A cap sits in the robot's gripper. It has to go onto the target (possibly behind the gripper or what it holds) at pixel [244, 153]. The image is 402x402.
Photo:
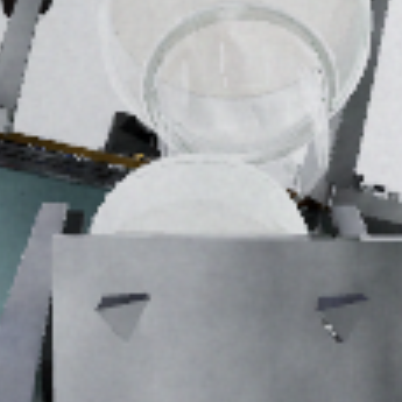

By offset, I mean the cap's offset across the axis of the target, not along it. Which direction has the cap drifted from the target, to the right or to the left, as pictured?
It has drifted to the left.

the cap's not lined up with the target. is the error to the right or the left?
to the left

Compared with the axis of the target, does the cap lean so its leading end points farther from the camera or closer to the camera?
farther

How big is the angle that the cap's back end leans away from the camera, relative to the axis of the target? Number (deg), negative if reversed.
-13.1

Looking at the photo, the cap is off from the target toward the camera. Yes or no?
No

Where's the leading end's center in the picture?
(198, 253)

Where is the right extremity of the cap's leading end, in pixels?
(308, 247)

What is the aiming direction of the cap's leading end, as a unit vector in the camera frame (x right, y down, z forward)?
[-0.07, -0.46, 0.89]

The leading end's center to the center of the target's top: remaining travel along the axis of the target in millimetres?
25.9 mm

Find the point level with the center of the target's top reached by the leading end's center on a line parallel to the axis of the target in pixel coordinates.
(196, 162)

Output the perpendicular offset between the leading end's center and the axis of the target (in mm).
9.5 mm
